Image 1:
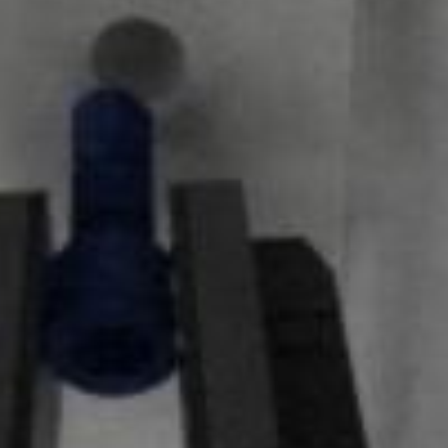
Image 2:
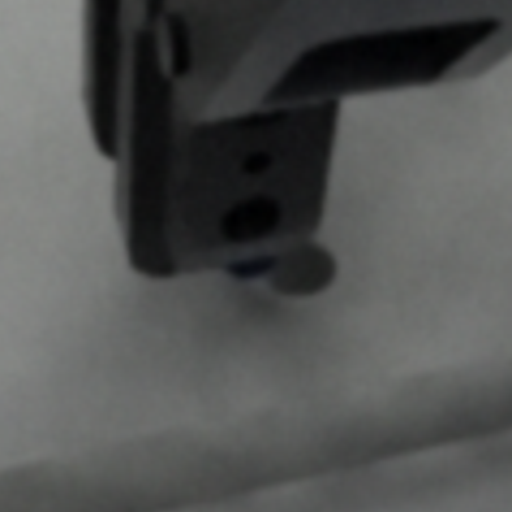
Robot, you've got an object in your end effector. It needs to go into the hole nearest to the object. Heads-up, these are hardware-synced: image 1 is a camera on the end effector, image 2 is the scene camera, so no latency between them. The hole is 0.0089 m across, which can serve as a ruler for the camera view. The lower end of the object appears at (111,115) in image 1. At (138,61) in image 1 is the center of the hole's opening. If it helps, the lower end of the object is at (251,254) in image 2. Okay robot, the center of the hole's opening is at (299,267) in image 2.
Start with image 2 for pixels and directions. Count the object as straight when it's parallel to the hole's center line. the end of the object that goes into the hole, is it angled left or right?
right
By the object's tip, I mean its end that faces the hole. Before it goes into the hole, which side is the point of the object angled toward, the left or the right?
It's angled toward the right.
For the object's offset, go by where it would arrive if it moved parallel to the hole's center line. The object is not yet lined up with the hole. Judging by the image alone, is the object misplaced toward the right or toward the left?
Toward the left
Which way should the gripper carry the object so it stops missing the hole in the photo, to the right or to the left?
It should carry it to the right.
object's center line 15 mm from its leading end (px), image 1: (112,242)
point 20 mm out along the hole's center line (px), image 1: (115,197)
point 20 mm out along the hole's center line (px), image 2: (298,135)
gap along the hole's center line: 1.3 mm
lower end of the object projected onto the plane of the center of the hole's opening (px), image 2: (252,262)
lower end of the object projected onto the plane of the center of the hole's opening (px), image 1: (113,107)
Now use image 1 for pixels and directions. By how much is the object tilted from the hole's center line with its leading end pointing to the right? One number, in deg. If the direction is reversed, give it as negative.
-8
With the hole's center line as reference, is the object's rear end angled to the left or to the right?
right
